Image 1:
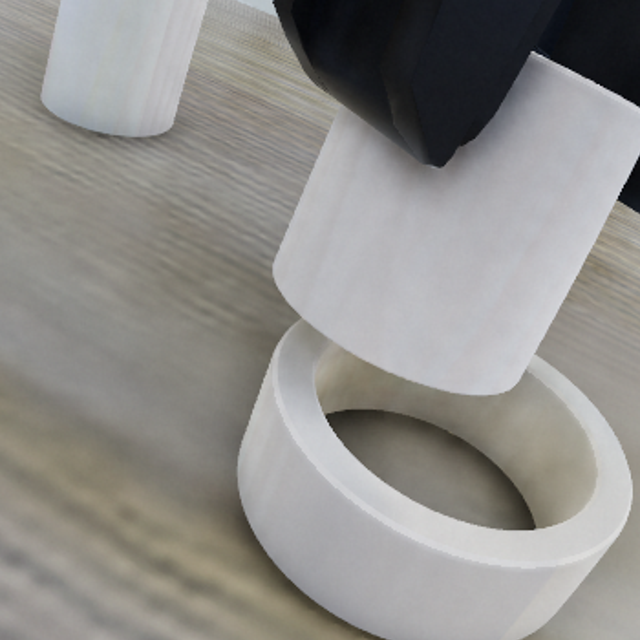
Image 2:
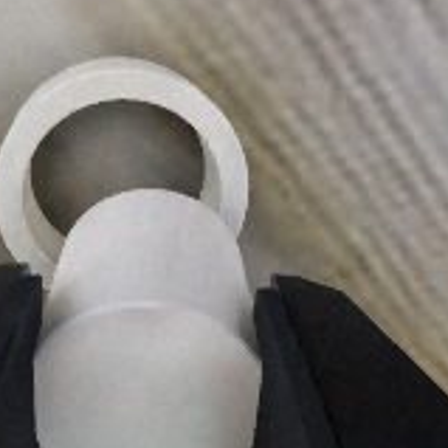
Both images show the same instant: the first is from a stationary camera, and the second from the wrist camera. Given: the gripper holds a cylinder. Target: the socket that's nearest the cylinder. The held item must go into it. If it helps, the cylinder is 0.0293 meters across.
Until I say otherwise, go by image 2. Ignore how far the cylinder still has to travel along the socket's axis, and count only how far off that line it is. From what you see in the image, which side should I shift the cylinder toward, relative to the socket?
The left

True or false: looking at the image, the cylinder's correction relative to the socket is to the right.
False

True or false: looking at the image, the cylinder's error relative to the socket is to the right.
True

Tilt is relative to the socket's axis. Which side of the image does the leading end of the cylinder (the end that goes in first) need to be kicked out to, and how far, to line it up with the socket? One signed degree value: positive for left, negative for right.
8°

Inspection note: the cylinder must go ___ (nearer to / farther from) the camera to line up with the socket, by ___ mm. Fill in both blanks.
Nearer to, 11.2 mm

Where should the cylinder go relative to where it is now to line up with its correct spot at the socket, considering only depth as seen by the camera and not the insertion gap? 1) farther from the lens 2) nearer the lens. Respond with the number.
2

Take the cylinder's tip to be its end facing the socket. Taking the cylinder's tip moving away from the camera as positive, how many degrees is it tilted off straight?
-3°

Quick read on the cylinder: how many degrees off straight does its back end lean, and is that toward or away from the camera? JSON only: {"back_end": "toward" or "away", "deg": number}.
{"back_end": "away", "deg": 3}
